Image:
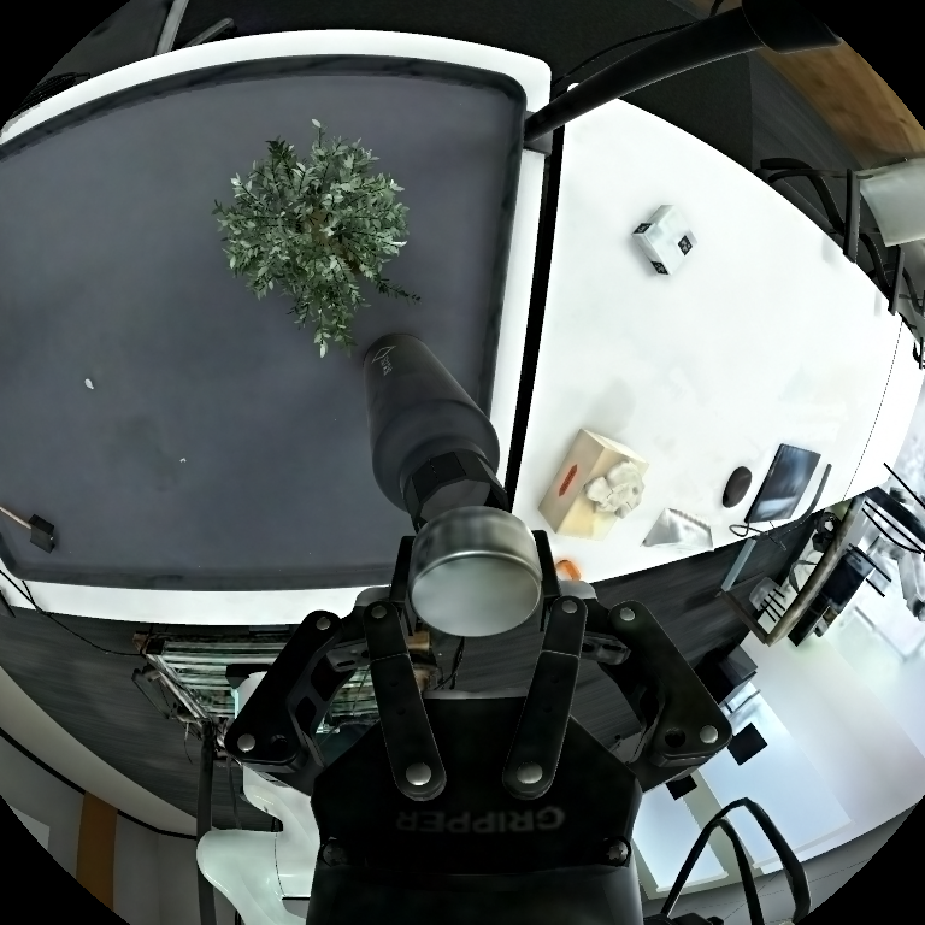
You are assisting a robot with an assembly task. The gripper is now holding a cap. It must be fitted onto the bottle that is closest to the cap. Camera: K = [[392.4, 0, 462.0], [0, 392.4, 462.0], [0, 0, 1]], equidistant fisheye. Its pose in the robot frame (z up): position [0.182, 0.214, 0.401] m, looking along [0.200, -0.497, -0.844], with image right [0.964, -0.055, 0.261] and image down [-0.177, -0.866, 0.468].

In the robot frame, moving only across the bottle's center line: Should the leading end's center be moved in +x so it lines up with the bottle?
Yes
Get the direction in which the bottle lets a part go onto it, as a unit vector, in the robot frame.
[0.00, 0.00, -1.00]
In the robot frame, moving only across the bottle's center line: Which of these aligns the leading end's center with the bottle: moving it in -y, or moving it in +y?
+y
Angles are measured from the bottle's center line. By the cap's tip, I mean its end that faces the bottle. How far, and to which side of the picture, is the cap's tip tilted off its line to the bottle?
14.2° to the right
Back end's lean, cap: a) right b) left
b
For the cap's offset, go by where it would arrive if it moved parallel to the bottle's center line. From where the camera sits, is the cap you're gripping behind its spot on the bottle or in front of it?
Behind
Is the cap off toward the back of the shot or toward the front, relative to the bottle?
Toward the back
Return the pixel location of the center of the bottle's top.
[463, 519]
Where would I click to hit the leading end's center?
[474, 555]
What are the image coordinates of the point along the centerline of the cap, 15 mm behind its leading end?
[475, 582]
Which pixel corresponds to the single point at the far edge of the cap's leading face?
[490, 593]
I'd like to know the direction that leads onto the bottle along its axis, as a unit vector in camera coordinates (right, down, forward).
[-0.26, -0.47, 0.84]
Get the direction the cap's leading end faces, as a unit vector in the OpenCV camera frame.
[-0.01, -0.51, 0.86]
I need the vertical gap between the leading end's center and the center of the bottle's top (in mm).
20 mm
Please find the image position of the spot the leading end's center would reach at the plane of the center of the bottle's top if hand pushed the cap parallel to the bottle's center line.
[461, 526]
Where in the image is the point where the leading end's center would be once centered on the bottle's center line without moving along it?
[476, 548]
